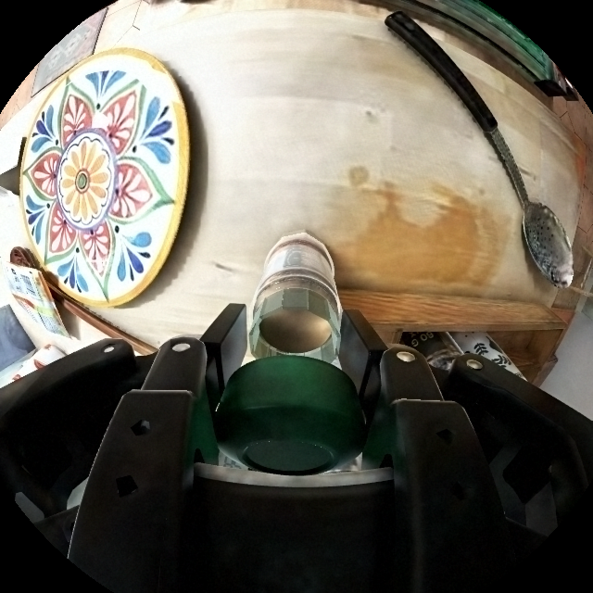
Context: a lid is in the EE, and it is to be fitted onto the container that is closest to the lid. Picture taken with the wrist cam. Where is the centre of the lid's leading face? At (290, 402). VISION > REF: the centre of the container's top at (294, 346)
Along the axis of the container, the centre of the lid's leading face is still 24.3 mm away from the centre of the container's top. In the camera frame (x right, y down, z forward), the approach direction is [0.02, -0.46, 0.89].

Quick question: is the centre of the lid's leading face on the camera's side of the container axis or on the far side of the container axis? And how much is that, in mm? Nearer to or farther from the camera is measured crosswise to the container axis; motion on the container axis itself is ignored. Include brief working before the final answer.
Leading end at (290, 402), container at (294, 346)
Gap along the axis ≈ 24.3 mm
Pushed straight on, it lands at (293, 351)
Its miss has a component of 5.4 px away from the camera
Scale that way ≈ 2.04 px/mm
Offset = 5.4 / 2.04 = 2.6 mm
Answer: Far side, 2.6 mm
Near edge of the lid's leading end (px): (293, 354)
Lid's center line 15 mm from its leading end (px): (288, 446)
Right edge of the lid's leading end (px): (355, 403)
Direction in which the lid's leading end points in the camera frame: [0.02, -0.46, 0.89]
